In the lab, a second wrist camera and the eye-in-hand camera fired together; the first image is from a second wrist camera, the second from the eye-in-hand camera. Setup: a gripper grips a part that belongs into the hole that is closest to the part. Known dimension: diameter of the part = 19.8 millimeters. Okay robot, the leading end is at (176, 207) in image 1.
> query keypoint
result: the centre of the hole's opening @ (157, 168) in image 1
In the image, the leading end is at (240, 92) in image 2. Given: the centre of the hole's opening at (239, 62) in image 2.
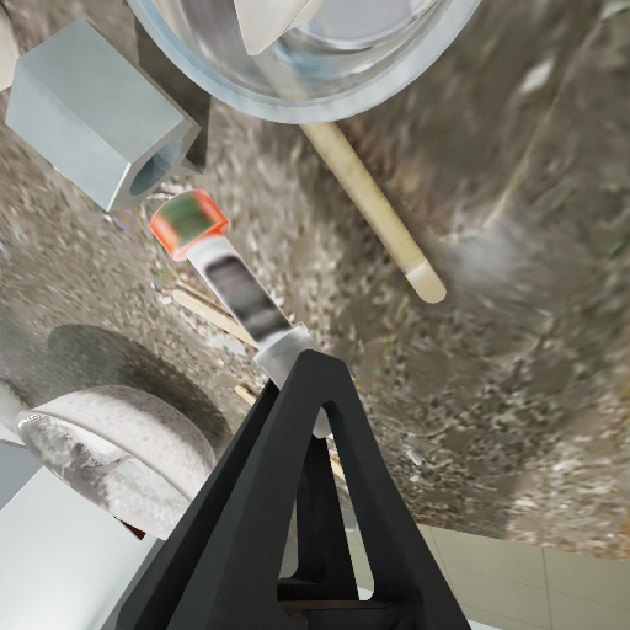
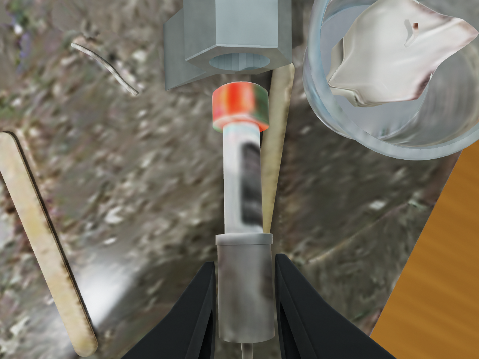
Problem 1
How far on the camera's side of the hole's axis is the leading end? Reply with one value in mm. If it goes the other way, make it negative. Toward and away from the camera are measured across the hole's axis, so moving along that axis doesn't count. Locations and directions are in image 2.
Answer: +6.2
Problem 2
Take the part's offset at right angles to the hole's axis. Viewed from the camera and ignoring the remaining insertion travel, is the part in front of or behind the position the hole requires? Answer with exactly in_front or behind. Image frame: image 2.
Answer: in_front
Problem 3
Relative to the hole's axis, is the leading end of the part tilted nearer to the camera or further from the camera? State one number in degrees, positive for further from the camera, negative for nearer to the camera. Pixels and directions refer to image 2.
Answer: +14
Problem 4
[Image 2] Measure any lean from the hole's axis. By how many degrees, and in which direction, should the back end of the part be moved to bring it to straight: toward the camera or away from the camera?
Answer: 14°, away from the camera
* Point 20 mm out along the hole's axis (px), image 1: (208, 215)
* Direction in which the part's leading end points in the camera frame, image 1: [-0.60, -0.80, -0.06]
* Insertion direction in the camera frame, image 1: [-0.71, -0.66, -0.22]
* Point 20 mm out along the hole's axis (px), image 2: (240, 116)
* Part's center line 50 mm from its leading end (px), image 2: (244, 234)
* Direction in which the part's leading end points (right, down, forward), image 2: [-0.03, -0.98, 0.18]
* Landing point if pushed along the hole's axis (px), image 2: (239, 57)
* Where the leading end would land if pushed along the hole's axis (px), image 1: (143, 177)
